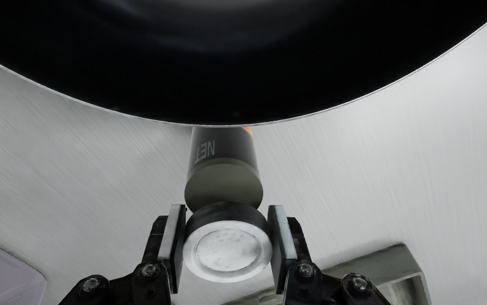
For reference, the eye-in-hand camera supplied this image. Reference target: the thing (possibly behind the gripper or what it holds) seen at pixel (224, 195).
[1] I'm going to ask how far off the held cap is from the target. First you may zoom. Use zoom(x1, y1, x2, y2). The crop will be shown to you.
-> zoom(160, 130, 320, 290)
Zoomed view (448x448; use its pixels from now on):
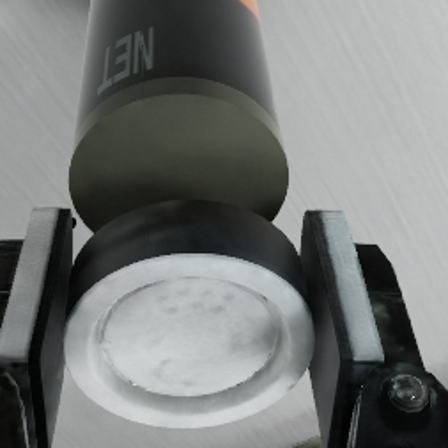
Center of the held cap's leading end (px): (188, 289)
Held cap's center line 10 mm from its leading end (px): (189, 335)
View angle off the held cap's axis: 47 degrees
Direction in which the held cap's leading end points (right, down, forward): [-0.06, -0.54, 0.84]
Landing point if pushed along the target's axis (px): (186, 218)

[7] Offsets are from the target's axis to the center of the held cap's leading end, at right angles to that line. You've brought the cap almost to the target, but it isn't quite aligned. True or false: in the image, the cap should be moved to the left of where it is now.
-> True

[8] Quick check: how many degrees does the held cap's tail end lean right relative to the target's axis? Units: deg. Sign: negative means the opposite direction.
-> 0

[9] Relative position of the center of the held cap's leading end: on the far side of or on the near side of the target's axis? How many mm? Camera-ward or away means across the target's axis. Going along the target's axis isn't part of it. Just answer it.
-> 8.5 mm to the far side
